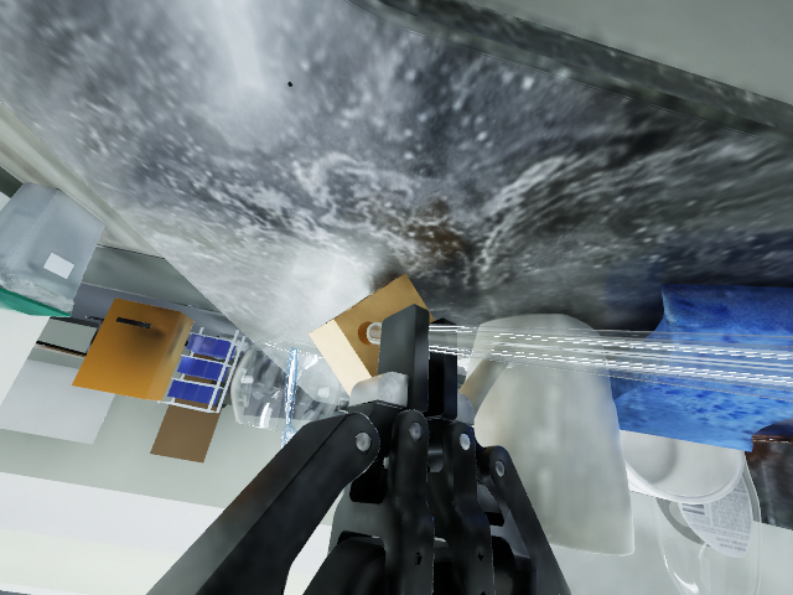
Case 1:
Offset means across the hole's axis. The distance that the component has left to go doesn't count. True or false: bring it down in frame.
False
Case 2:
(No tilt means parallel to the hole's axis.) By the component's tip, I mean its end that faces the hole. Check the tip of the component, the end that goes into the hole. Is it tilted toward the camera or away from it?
Toward the camera
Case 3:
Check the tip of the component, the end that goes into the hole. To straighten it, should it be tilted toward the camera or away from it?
Away from it
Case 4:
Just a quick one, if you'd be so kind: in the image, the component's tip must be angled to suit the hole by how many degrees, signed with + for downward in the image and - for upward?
+12°
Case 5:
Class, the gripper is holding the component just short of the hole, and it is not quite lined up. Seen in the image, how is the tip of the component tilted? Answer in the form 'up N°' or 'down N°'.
up 12°
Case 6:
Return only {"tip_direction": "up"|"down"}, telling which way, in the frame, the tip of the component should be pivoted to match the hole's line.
{"tip_direction": "down"}
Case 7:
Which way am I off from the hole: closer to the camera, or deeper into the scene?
Deeper into the scene.
